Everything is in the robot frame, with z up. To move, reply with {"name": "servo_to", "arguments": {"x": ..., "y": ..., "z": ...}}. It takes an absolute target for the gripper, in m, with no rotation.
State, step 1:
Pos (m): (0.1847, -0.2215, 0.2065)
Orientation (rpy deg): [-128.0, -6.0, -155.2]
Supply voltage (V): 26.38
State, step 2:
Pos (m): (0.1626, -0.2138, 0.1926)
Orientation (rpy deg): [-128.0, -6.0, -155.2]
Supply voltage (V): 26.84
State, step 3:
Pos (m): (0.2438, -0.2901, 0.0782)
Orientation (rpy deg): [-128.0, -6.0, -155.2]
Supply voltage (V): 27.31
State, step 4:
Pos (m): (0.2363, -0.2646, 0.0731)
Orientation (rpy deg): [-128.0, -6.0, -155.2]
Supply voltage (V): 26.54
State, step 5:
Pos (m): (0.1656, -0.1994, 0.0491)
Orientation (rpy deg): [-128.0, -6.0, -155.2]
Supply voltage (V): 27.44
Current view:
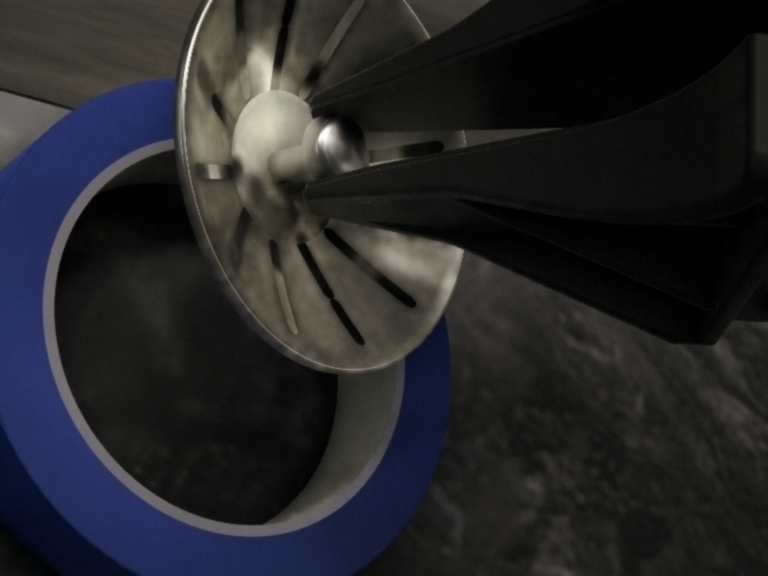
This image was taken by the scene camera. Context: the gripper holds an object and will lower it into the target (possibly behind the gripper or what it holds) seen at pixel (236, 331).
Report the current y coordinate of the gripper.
-0.1994

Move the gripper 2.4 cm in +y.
{"name": "servo_to", "arguments": {"x": 0.1656, "y": -0.1754, "z": 0.0491}}

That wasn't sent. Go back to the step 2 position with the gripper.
{"name": "servo_to", "arguments": {"x": 0.1626, "y": -0.2138, "z": 0.1926}}

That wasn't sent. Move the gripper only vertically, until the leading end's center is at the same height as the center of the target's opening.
{"name": "servo_to", "arguments": {"x": 0.1656, "y": -0.1994, "z": 0.0352}}
